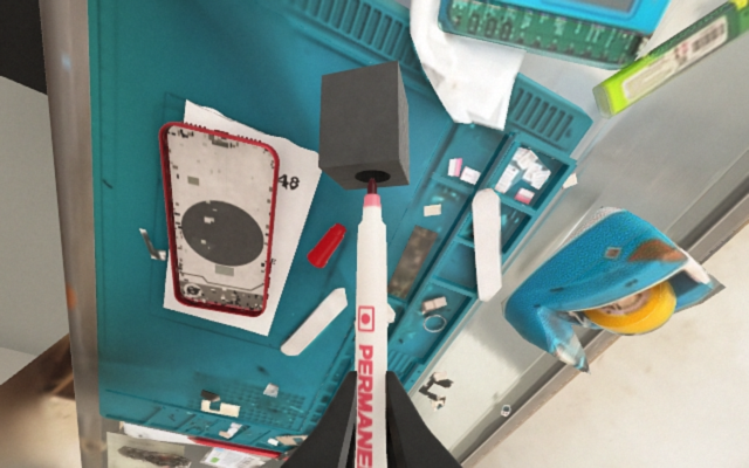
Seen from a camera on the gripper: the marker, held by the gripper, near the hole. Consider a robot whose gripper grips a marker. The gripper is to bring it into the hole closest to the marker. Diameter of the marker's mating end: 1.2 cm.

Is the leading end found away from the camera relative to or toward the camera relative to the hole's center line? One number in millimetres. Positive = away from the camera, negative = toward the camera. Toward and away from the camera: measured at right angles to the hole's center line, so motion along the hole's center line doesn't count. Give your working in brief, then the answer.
Leading end at (372, 178), hole at (372, 176)
Gap along the axis ≈ 0.8 mm
Pushed straight in, it lands at (372, 176)
Its miss has a component of 0.3 px toward the camera
Scale that way ≈ 0.81 px/mm
Offset = 0.3 / 0.81 = 0.4 mm
Answer: -0.4
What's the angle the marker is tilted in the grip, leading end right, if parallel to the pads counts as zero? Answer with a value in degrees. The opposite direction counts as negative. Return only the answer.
0
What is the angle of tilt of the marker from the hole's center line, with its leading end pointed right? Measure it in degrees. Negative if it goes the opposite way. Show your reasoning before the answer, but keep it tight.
Leading end at (372, 178)
50 mm back along its center line: (371, 294)
If it were straight, that would be at (371, 294)
The difference has a component of 0.2 px left
At about 2.46 px/mm, that's 0.2 / 2.46 = 0.1 mm
Its tail end leans asin(0.1 / 50) = 0° that way
Answer: 0
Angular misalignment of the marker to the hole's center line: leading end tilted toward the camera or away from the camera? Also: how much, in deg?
Away, 4°
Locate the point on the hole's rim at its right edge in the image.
(390, 177)
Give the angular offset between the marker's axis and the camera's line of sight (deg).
66°
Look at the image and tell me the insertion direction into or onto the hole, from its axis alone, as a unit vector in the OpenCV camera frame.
[0.00, -0.99, 0.15]
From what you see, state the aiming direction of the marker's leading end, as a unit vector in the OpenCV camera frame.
[0.00, -0.98, 0.22]
